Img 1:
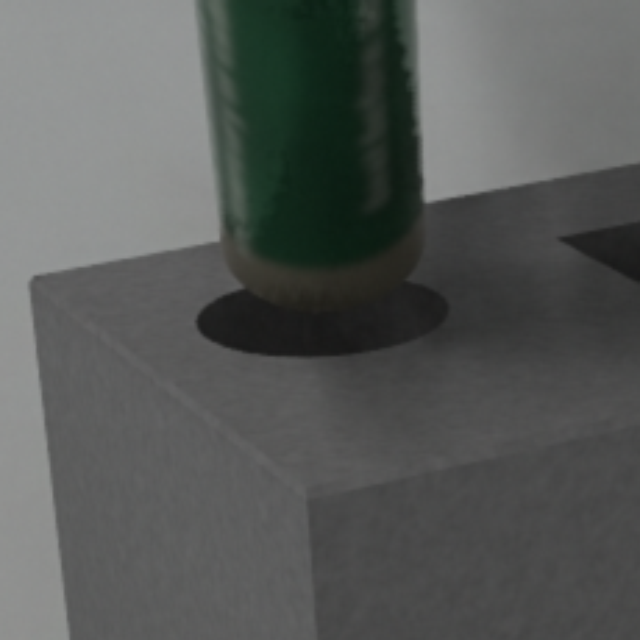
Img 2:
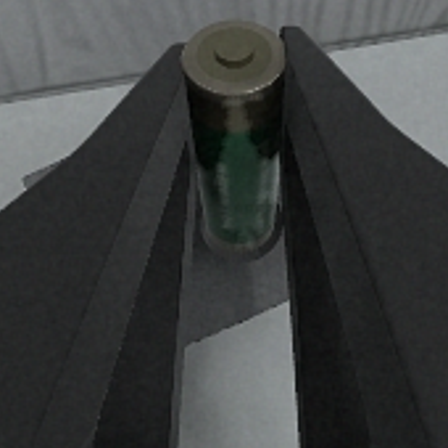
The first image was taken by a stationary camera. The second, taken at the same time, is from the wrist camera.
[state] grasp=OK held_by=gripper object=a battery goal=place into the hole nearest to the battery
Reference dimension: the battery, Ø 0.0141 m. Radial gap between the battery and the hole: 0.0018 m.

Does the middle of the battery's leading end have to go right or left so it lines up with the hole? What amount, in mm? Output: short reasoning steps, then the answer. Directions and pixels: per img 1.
Leading end at (323, 245), hole at (322, 314)
Gap along the axis ≈ 5.0 mm
Pushed straight in, it lands at (328, 314)
Its miss has a component of 5.6 px right
Scale that way ≈ 14.38 px/mm
Offset = 5.6 / 14.38 = 0.4 mm
=> left, 0.4 mm
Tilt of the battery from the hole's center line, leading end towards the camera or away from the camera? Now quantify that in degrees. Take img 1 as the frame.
away, 28 degrees
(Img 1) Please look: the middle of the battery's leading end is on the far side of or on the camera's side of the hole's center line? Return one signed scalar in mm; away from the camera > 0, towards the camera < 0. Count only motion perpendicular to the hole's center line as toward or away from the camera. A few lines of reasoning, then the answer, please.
Leading end at (323, 245), hole at (322, 314)
Gap along the axis ≈ 5.0 mm
Pushed straight in, it lands at (328, 314)
Its miss has a component of 0.7 px towards the camera
Scale that way ≈ 4.65 px/mm
Offset = 0.7 / 4.65 = 0.2 mm
=> -0.2
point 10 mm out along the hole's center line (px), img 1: (313, 173)
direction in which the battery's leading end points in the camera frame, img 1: [-0.01, 0.56, 0.83]
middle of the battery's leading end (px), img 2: (239, 222)
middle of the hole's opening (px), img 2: (241, 222)
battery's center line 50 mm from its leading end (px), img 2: (234, 47)
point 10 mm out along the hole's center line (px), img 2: (241, 224)
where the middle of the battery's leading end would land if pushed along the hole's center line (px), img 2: (239, 221)
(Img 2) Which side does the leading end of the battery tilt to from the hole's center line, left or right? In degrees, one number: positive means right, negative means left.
1
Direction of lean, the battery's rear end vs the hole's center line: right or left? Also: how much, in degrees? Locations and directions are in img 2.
left, 1 degree
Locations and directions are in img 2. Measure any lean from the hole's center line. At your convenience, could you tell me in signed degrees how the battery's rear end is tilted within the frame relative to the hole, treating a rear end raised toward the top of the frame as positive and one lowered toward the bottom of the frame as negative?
+28°
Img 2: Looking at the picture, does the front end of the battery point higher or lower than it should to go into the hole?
lower
